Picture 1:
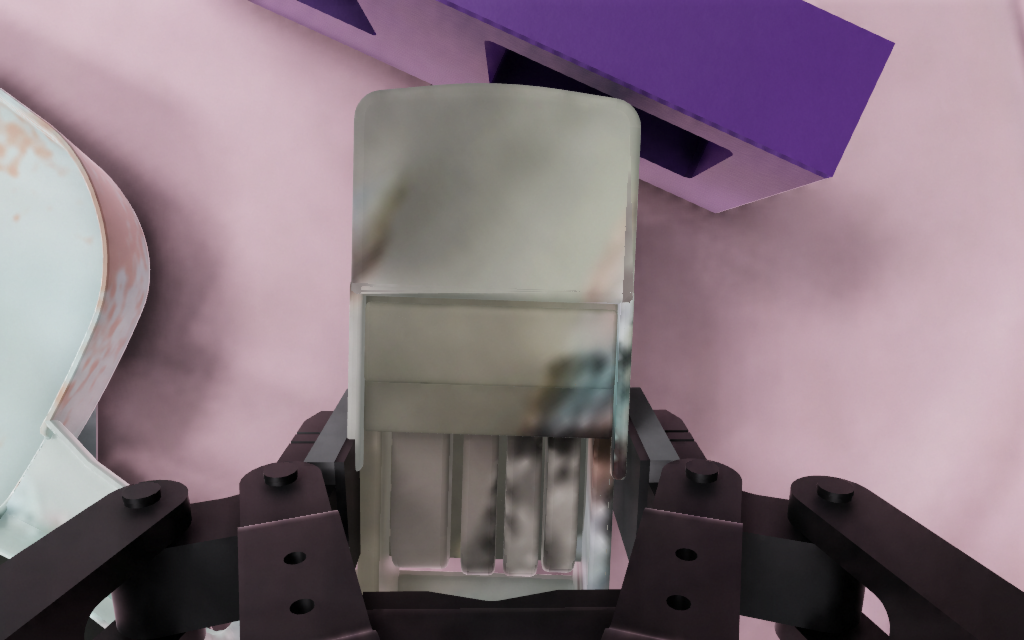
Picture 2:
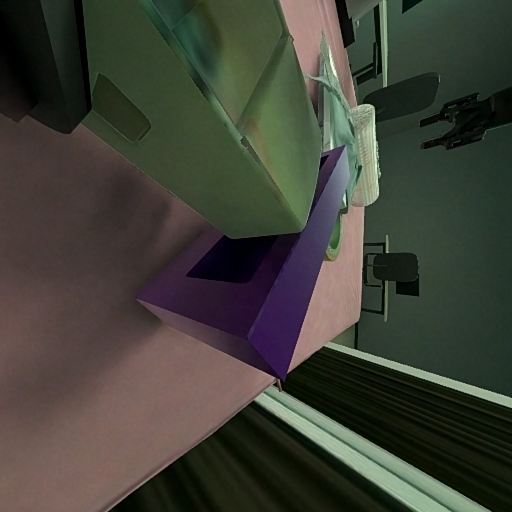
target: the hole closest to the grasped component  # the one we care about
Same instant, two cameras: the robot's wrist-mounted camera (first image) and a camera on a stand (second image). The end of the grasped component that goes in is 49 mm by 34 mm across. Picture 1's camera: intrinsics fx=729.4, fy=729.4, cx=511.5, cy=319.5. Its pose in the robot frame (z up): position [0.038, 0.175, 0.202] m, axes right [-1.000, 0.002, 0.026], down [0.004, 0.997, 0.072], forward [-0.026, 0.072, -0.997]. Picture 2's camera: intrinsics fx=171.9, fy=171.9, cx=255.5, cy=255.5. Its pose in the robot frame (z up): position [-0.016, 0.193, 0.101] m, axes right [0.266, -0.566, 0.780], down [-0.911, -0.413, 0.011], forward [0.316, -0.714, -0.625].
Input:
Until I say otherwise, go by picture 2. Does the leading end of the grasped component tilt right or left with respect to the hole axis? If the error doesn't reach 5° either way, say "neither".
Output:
Right
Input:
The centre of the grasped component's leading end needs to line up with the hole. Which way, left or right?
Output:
Left
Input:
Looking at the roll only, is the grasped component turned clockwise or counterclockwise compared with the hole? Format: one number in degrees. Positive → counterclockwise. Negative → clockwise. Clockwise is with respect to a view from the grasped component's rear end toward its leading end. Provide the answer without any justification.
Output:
-1
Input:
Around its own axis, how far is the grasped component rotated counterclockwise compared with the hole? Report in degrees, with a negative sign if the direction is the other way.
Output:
-1
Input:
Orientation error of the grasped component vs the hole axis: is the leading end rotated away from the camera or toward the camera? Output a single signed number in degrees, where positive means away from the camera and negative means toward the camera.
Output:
18
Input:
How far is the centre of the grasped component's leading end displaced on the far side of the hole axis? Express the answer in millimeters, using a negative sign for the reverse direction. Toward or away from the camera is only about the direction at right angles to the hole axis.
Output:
6.3
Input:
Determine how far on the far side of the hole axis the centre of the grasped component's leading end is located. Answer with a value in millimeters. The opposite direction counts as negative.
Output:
6.3
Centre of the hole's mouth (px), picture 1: [599, 117]
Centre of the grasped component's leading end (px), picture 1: [499, 102]
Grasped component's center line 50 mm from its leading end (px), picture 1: [491, 363]
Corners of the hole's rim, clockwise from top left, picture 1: [483, 37], [736, 153], [689, 179], [490, 88]
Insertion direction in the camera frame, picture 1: [0.41, -0.91, -0.06]
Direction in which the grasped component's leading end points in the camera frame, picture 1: [0.03, -1.00, -0.07]
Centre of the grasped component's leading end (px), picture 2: [279, 195]
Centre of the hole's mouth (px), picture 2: [244, 238]
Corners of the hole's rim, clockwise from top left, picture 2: [242, 215], [298, 204], [247, 284], [183, 276]
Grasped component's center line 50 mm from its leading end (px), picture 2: [185, 54]
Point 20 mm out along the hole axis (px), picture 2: [222, 198]
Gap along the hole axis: 8.7 mm
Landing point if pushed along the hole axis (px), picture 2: [285, 212]
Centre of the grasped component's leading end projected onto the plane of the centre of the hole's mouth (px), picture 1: [518, 60]
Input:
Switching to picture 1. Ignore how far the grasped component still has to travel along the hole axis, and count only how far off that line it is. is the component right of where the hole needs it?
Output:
no
